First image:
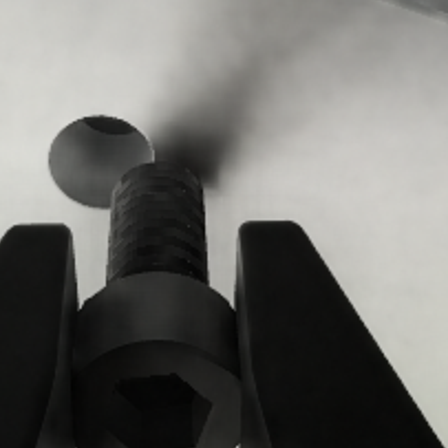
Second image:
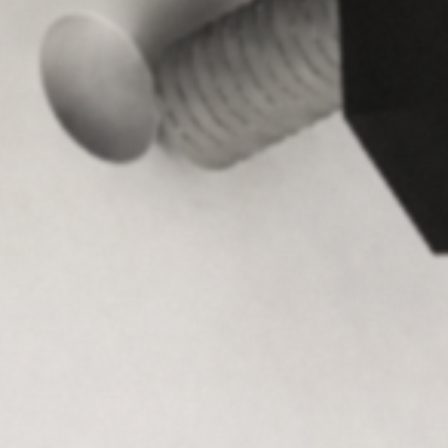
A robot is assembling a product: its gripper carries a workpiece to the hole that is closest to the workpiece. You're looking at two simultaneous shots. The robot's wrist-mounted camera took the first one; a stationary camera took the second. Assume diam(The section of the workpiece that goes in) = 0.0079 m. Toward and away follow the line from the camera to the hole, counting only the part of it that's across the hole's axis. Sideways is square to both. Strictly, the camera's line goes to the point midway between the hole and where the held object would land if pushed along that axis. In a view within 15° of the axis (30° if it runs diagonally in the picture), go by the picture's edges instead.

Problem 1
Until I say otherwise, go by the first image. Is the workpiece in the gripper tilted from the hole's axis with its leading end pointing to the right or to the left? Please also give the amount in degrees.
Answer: 3° left
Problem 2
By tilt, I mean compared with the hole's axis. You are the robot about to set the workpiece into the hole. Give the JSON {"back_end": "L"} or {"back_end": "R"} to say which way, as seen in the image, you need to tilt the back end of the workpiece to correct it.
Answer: {"back_end": "L"}
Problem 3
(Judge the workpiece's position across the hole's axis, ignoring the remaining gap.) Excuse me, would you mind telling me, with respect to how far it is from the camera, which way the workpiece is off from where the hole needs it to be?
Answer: Too far from the camera
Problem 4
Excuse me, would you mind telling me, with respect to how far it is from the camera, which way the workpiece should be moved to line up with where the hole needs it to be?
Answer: Nearer the camera
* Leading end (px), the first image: (157, 198)
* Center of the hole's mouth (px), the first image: (101, 163)
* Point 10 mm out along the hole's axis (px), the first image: (89, 224)
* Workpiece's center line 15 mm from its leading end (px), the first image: (157, 299)
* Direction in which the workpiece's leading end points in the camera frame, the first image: [-0.04, -0.46, 0.89]
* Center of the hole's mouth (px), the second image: (101, 86)
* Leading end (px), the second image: (197, 106)
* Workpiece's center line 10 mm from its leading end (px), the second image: (322, 41)
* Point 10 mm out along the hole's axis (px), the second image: (218, 21)
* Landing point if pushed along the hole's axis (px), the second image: (169, 121)
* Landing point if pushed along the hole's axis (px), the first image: (159, 184)
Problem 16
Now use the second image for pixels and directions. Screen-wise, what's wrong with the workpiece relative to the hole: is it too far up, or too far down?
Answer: It's too far down on the screen.
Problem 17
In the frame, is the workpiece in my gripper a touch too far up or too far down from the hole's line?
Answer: down
